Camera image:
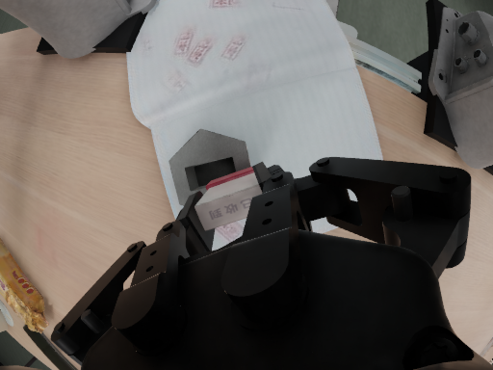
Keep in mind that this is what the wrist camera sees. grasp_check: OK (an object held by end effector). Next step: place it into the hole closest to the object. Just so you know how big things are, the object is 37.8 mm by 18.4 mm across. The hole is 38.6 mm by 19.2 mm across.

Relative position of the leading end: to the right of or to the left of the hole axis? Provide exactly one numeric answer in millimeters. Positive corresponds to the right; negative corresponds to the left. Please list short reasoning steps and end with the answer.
Leading end at [237, 184], hole at [210, 173]
Gap along the axis ≈ 1.2 mm
Pushed straight in, it lands at [237, 184]
Its miss has a component of 26.8 px to the right
Scale that way ≈ 1.3 px/mm
Offset = 26.8 / 1.3 = 20.6 mm
Final answer: 20.6

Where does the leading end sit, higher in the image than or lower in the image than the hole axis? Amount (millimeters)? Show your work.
Leading end at [237, 184], hole at [210, 173]
Gap along the axis ≈ 1.2 mm
Pushed straight in, it lands at [237, 184]
Its miss has a component of 10.2 px toward the bottom of the picture
Scale that way ≈ 1.31 px/mm
Offset = 10.2 / 1.31 = 7.8 mm
Final answer: lower, 7.8 mm

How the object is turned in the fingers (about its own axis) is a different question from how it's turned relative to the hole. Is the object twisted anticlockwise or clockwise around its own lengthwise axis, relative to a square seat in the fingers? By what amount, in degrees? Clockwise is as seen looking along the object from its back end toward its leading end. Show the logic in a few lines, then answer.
Across its leading end, its midline runs from [214, 192] to [261, 176]
Square in the fingers, that would run from [215, 194] to [260, 173]
So it's rolled about 6° clockwise
Final answer: clockwise, 6 degrees

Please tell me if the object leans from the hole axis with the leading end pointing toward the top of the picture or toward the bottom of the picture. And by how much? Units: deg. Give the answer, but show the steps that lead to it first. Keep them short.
Leading end at [237, 184]
50 mm back along its center line: [233, 201]
If it were straight, that would be at [231, 194]
The difference has a component of 6.5 px toward the bottom of the picture
At about 1.82 px/mm, that's 6.5 / 1.82 = 3.6 mm
Its back end leans asin(3.6 / 50) = 4° that way, so its leading end points toward the top of the picture
Final answer: up, 4 degrees

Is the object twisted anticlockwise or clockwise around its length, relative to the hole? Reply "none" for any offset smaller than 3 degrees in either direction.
anticlockwise

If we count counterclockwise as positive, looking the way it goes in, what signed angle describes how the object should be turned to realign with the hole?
-6°
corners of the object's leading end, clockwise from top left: [210, 181], [257, 164], [265, 187], [218, 203]
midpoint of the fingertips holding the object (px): [233, 196]
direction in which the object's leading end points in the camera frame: [0.01, -0.19, 0.98]
